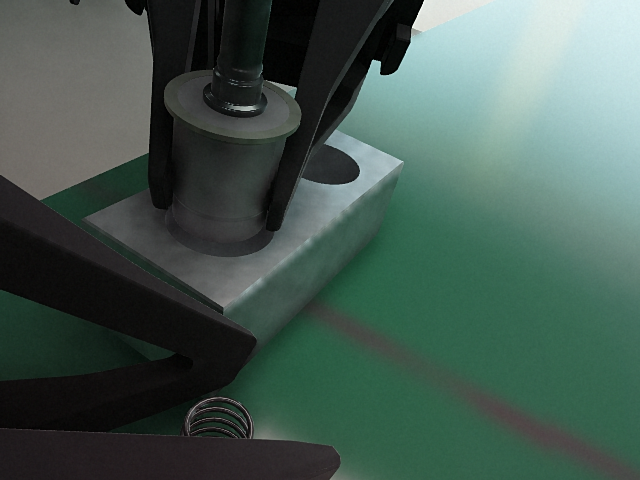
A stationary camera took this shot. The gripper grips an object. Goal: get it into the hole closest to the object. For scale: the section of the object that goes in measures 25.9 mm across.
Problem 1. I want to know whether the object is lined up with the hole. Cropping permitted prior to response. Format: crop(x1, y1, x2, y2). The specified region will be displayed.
crop(0, 0, 360, 360)
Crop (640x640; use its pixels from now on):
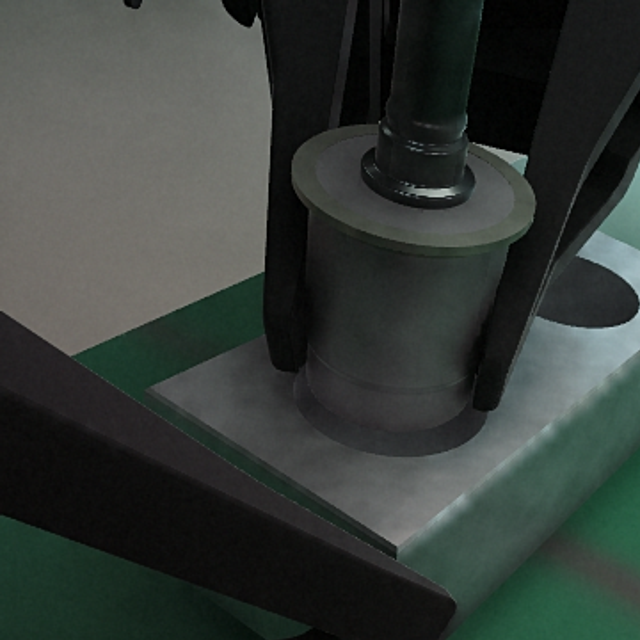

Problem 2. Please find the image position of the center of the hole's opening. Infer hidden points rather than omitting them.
(393, 394)

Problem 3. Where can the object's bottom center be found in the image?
(390, 377)

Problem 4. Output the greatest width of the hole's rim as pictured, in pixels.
196

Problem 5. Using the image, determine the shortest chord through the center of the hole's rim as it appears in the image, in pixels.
114

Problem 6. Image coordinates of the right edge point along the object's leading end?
(471, 388)

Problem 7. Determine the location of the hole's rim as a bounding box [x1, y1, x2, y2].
[293, 341, 487, 457]

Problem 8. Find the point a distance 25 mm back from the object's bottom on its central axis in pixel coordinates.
(410, 232)

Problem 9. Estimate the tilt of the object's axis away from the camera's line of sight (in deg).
51

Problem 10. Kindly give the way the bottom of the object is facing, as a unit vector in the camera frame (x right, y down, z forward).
[-0.23, 0.73, 0.64]

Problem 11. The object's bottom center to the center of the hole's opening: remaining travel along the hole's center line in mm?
3 mm

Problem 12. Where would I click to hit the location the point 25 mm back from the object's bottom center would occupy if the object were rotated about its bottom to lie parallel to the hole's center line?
(411, 225)

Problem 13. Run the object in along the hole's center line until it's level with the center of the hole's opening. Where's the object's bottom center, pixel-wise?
(388, 394)

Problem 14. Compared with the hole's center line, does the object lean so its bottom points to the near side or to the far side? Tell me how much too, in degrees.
4° to the far side

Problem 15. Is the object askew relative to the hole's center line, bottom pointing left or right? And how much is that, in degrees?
0°
